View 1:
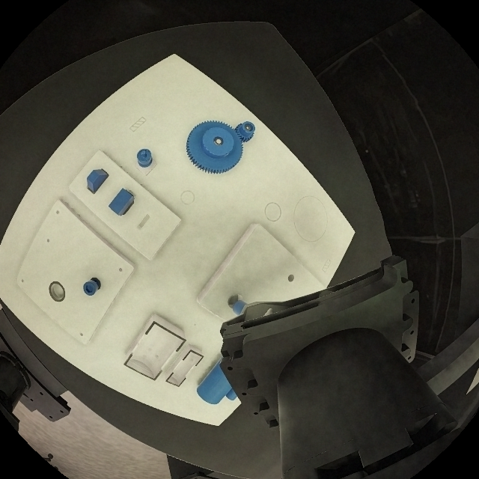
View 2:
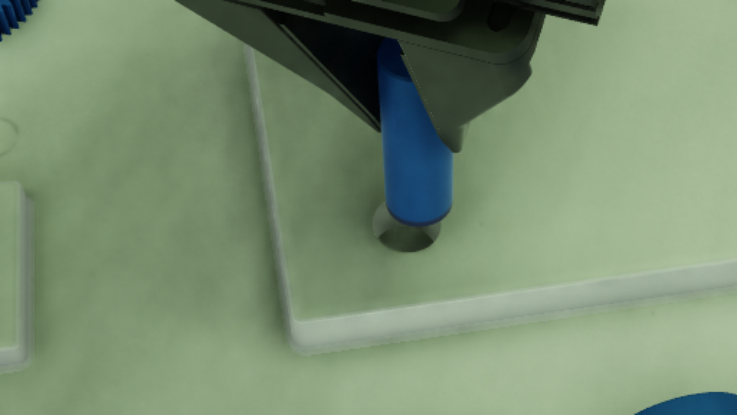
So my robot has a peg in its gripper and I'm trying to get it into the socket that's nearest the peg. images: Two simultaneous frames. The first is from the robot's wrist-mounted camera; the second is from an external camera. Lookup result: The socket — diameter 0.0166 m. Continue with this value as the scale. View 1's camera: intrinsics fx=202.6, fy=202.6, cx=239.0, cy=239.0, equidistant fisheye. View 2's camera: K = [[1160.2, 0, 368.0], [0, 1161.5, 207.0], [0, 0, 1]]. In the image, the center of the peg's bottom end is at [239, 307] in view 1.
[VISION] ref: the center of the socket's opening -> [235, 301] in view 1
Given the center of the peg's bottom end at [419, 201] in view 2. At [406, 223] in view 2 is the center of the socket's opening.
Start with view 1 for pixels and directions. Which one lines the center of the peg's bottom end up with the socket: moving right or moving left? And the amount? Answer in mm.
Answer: Left, 0.5 mm

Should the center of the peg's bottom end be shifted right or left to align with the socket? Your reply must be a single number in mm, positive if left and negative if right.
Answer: +0.5

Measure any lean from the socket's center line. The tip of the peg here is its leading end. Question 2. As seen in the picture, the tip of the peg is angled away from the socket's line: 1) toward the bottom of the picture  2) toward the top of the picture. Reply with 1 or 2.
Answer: 1

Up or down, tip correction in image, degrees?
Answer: Up 5°

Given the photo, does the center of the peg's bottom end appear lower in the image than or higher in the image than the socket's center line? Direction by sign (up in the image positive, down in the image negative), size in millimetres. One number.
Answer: -2.9

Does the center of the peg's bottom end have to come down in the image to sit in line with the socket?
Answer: No
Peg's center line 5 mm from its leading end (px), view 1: [241, 308]
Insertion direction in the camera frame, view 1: [-0.37, -0.03, 0.93]
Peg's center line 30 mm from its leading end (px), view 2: [416, 115]
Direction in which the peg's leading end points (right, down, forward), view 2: [0.06, 0.62, 0.78]
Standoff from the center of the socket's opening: 11.5 mm
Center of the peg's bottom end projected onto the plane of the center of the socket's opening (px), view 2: [417, 228]
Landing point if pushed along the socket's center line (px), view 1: [235, 304]

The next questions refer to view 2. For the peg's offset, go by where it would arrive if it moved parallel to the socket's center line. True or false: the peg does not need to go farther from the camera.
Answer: False
